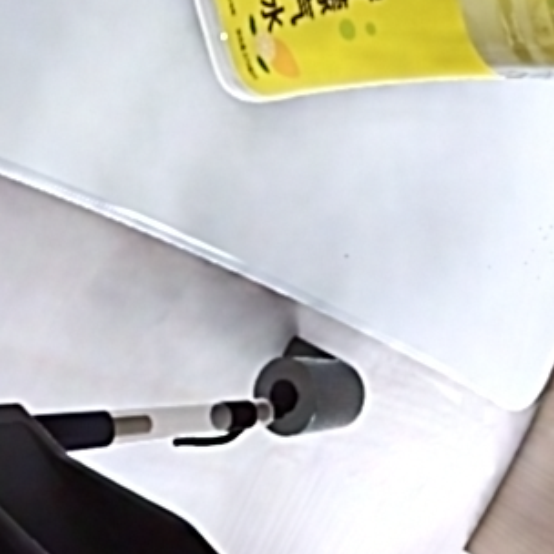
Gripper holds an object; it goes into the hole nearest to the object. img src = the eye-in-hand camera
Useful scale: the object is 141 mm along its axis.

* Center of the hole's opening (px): [283, 397]
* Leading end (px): [279, 410]
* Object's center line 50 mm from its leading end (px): [186, 419]
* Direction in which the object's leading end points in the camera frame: [0.60, -0.04, 0.80]
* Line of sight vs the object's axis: 38°
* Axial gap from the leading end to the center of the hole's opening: 7.7 mm
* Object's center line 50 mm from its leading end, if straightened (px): [188, 419]
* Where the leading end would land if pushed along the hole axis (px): [290, 409]
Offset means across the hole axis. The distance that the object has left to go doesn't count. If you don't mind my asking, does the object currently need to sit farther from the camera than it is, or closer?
farther
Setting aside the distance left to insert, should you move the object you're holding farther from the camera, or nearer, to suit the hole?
Farther
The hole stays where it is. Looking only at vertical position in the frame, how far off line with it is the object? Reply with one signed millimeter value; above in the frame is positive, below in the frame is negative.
-5.5 mm
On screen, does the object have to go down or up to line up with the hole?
Up
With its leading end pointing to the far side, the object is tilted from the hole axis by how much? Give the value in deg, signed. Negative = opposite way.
-1
